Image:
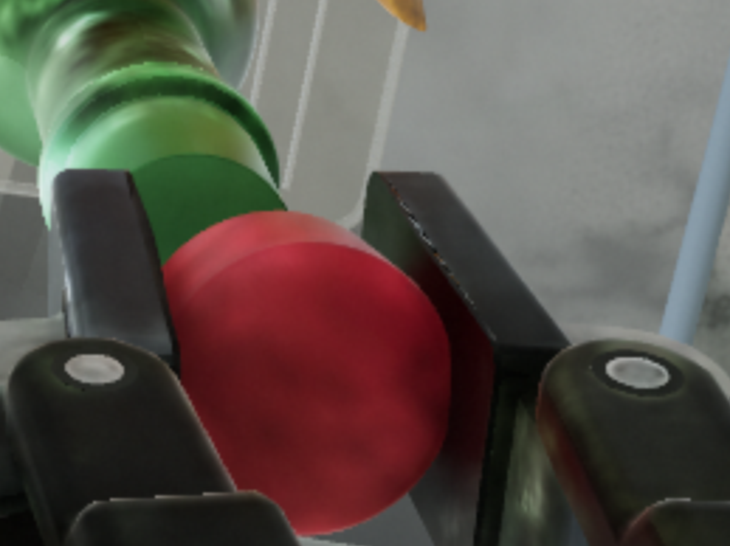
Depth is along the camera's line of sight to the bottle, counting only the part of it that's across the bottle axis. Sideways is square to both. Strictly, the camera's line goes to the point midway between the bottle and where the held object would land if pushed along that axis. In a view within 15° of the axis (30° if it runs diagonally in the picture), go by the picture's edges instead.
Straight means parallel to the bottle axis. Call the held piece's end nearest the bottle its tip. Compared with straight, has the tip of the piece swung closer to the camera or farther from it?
farther
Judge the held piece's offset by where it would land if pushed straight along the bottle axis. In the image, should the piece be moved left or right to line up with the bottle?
Left
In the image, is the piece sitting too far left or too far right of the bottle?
Right
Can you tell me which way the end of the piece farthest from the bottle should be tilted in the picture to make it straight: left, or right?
Left
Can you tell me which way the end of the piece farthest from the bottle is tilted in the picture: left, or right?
Right
